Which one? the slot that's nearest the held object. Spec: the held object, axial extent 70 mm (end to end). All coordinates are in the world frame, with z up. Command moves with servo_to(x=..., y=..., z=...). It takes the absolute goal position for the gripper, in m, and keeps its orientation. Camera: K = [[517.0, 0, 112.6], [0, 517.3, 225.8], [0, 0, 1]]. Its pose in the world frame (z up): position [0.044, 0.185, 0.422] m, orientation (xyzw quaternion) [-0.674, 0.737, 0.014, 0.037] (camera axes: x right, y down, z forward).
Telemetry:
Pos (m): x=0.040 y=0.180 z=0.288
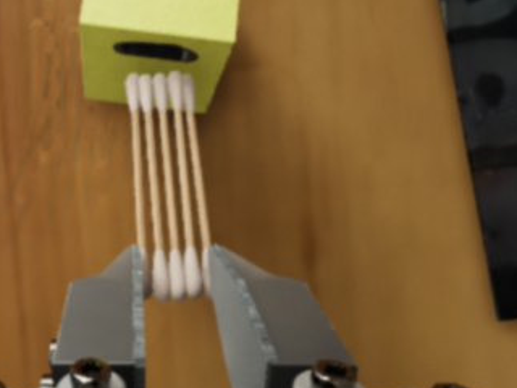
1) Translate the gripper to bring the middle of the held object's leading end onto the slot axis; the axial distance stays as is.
servo_to(x=0.041, y=0.182, z=0.289)
